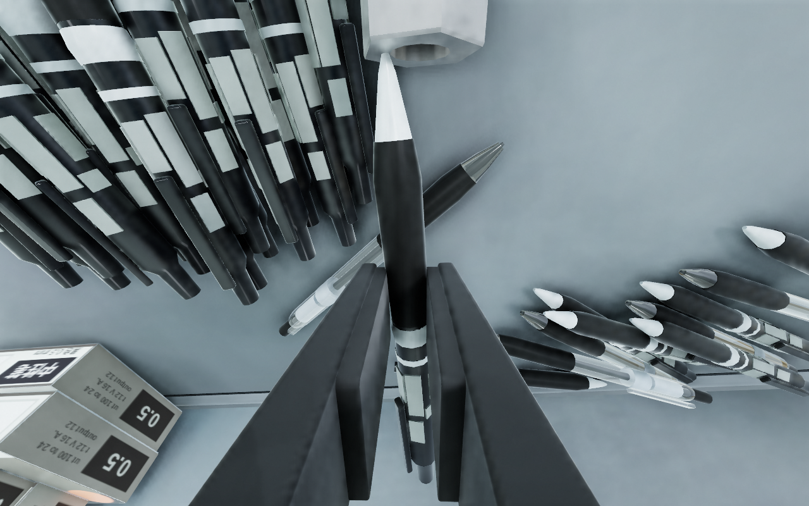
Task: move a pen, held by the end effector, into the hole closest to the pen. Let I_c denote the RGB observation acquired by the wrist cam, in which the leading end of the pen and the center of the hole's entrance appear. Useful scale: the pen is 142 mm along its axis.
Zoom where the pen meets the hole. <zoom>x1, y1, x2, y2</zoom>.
<zoom>260, 0, 540, 280</zoom>
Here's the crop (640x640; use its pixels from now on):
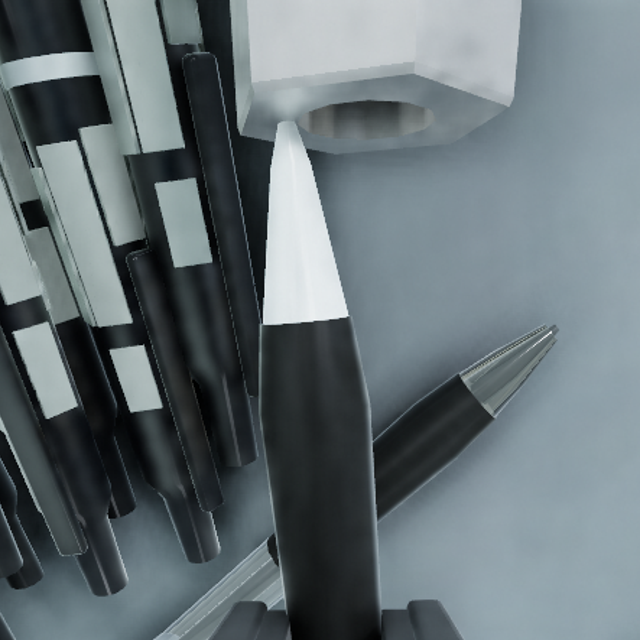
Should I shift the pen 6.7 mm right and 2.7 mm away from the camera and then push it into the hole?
No. Tilt the pen's tail end 4 degrees left, pivoting on its leading end. Then make that move, and guide it straight in.
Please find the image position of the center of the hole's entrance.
(366, 121)
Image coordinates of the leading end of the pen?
(286, 123)
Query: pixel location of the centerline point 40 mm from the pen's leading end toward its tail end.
(329, 566)
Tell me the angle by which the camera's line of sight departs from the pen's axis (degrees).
78 degrees
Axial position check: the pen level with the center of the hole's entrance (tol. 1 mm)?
yes
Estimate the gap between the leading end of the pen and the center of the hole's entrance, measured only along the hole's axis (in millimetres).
0.6 mm
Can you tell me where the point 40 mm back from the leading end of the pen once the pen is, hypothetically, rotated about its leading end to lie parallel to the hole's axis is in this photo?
(302, 571)
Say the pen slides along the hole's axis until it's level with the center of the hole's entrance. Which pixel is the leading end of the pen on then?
(286, 114)
